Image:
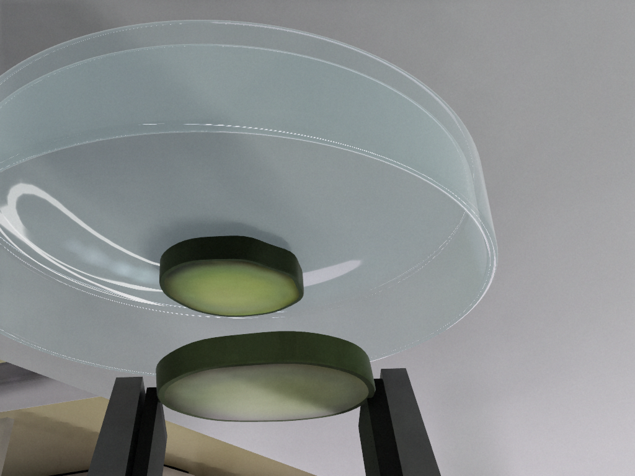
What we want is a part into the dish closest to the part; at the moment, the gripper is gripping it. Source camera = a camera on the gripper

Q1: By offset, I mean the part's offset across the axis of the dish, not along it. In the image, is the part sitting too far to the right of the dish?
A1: Yes
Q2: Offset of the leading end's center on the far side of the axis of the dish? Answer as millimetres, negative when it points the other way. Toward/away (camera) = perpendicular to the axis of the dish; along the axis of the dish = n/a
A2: -12.5
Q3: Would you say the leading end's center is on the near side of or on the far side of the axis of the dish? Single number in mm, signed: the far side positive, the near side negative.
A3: -12.5
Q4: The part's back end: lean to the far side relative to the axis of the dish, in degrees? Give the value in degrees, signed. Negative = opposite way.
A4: +0.1
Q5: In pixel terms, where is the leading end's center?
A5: (263, 370)
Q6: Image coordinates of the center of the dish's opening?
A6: (226, 296)
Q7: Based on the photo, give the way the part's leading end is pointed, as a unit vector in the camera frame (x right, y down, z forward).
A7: [-0.05, -0.87, 0.49]
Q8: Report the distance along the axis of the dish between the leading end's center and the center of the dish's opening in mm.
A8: 18.2 mm
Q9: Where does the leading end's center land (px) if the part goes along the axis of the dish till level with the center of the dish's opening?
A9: (263, 265)
